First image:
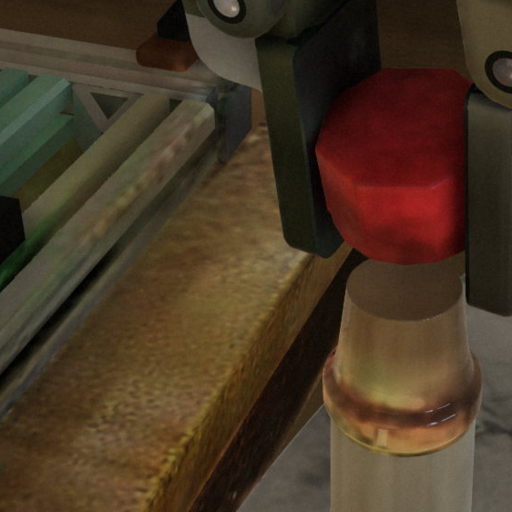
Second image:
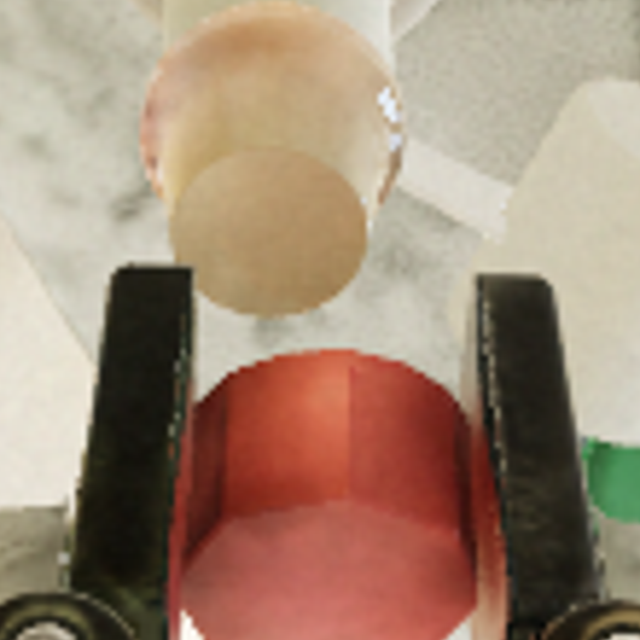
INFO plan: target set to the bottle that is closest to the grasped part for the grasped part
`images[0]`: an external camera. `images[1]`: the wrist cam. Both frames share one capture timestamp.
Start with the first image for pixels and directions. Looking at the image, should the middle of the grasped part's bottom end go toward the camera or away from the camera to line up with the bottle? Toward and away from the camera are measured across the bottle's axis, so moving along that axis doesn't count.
Away
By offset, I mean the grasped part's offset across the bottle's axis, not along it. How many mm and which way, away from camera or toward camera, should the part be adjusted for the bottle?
9.1 mm away from the camera.
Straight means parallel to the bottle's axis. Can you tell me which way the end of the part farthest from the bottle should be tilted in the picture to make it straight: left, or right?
Right
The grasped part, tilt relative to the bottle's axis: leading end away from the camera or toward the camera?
Away
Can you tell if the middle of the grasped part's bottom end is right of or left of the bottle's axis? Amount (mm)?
Right, 1.6 mm
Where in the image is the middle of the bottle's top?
[404, 284]
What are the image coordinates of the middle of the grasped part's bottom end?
[417, 198]
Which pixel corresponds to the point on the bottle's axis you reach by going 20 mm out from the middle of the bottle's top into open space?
[406, 175]
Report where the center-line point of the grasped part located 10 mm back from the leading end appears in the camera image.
[410, 147]
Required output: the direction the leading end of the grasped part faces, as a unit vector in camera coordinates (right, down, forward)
[0.12, 0.72, 0.68]
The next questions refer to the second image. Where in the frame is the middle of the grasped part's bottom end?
[327, 448]
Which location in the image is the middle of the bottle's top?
[269, 235]
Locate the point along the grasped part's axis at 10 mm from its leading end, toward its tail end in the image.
[327, 546]
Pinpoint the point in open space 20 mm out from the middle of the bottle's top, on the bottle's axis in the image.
[264, 357]
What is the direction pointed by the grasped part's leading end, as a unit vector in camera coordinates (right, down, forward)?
[0.00, -0.68, 0.73]
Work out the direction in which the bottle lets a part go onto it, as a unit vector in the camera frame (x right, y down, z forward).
[-0.01, -0.48, 0.88]
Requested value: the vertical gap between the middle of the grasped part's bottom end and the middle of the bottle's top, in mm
21.9 mm
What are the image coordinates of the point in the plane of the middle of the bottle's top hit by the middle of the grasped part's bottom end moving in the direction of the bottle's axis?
[327, 307]
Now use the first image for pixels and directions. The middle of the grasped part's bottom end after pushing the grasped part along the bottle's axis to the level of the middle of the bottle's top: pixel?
[414, 321]
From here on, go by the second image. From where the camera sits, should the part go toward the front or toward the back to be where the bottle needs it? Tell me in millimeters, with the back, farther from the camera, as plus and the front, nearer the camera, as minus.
-7.6 mm
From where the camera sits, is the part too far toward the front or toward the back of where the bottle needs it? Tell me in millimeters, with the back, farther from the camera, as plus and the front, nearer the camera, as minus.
+7.6 mm
